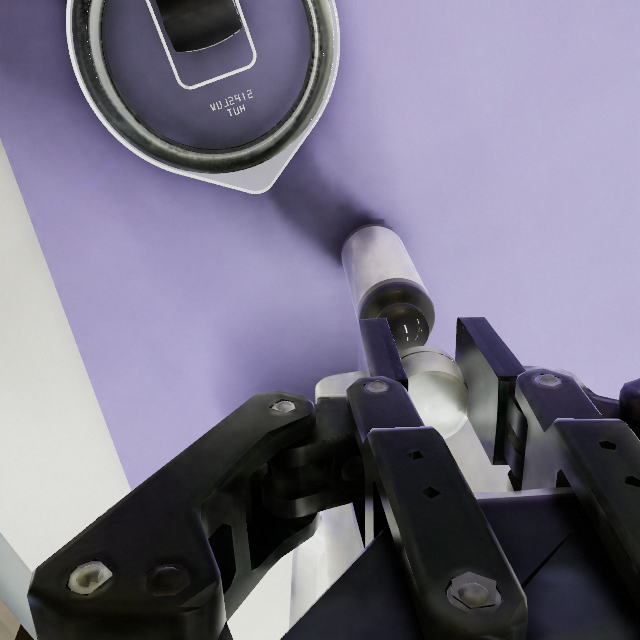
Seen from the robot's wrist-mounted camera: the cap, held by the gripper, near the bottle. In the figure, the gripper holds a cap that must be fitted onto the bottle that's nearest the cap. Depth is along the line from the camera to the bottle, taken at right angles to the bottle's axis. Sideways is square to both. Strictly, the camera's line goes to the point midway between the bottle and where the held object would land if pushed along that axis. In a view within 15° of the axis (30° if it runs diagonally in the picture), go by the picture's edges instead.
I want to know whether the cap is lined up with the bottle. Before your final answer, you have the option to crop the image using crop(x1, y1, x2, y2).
crop(360, 270, 520, 430)
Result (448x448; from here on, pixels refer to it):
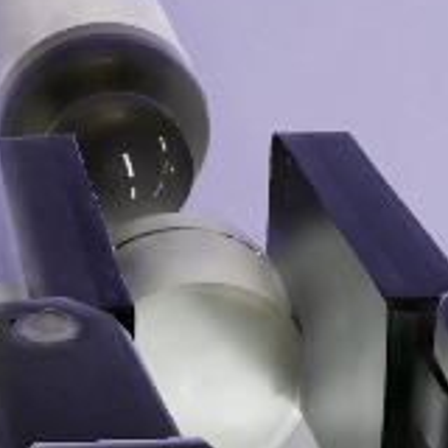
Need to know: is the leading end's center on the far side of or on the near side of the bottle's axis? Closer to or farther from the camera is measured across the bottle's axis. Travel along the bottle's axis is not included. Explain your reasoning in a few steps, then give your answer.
Leading end at [168, 313], bottle at [118, 178]
Gap along the axis ≈ 24.2 mm
Pushed straight on, it lands at [123, 192]
Its miss has a component of 14.0 px to the far side
Scale that way ≈ 8.13 px/mm
Offset = 14.0 / 8.13 = 1.7 mm
Answer: Far side
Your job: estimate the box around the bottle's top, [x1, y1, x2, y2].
[43, 111, 194, 243]
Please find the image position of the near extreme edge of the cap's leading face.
[133, 218]
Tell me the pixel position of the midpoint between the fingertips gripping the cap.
[167, 233]
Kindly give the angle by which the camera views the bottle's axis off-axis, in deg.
30
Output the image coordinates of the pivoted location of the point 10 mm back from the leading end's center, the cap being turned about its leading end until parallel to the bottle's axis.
[190, 373]
